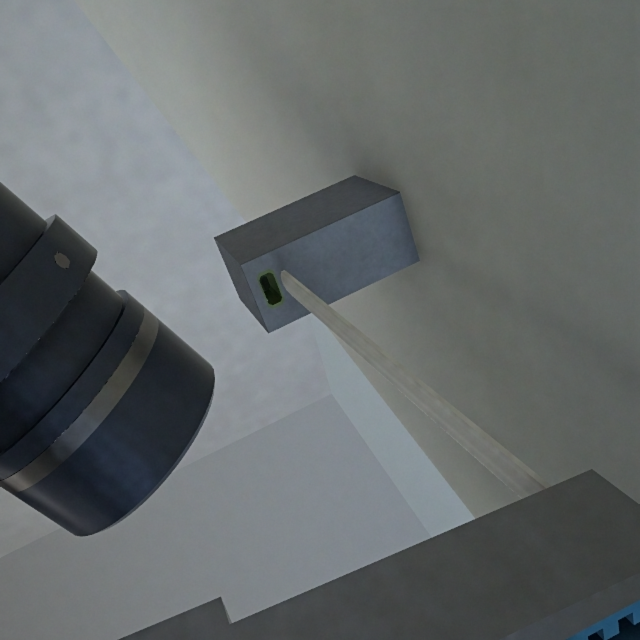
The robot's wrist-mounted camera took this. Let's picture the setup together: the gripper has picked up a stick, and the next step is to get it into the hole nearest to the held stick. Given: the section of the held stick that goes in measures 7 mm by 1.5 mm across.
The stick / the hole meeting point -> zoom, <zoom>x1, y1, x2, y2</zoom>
<zoom>240, 230, 340, 330</zoom>
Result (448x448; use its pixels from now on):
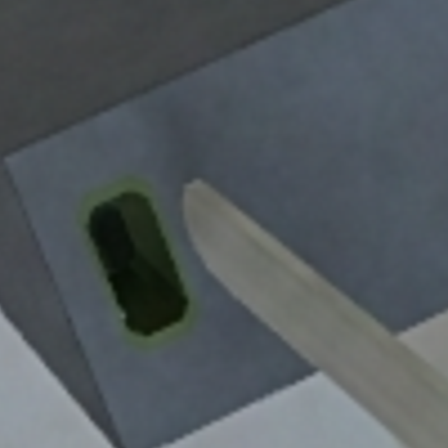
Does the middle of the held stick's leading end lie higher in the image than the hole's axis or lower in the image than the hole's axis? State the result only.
Higher
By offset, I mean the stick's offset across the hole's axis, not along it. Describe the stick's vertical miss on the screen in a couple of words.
Too far up
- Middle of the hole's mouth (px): (138, 264)
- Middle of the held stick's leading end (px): (196, 219)
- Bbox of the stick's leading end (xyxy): [176, 177, 215, 259]
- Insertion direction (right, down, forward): [-0.35, -0.32, 0.88]
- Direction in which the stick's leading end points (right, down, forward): [-0.36, -0.32, 0.88]
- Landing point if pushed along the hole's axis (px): (175, 200)
